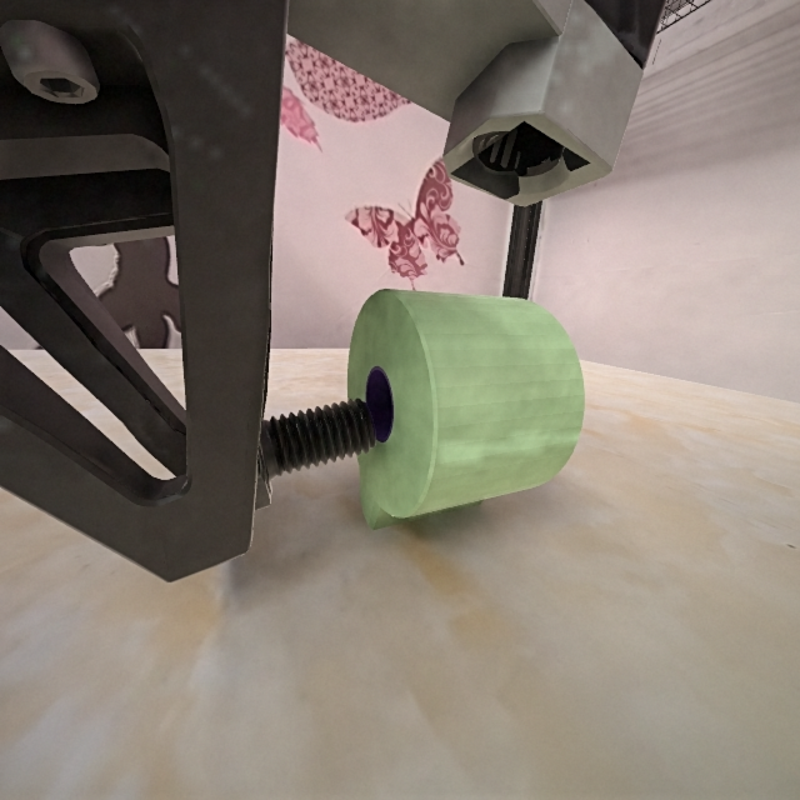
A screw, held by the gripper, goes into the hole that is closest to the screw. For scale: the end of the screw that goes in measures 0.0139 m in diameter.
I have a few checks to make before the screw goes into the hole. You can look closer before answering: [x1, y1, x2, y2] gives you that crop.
[230, 320, 440, 530]
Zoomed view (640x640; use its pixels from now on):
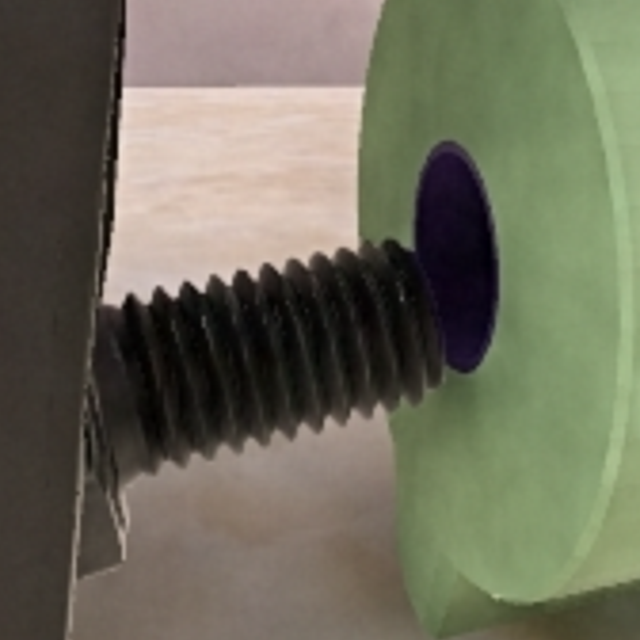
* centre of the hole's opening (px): [451, 257]
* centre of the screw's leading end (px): [419, 314]
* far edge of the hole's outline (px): [417, 262]
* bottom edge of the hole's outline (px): [461, 363]
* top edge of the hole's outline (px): [442, 151]
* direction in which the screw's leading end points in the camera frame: [0.91, -0.20, 0.36]
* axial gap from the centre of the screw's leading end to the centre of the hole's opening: 1 mm
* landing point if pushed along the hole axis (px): [435, 312]
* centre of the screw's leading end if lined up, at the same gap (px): [435, 258]
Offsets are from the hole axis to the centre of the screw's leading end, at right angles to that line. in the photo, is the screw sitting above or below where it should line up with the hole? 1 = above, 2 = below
2
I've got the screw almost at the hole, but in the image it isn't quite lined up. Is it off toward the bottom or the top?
bottom
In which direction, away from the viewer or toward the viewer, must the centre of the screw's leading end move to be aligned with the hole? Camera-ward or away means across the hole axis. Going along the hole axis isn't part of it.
toward
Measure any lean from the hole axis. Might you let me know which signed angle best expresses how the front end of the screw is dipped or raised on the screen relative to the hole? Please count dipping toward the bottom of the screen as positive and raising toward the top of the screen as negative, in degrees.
-8°
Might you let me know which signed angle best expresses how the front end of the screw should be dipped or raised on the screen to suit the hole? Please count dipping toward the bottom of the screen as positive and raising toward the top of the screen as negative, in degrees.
+8°
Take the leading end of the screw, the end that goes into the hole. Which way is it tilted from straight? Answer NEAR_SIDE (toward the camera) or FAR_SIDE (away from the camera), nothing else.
NEAR_SIDE
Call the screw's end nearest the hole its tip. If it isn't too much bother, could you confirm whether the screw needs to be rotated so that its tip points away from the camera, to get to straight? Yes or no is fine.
Yes
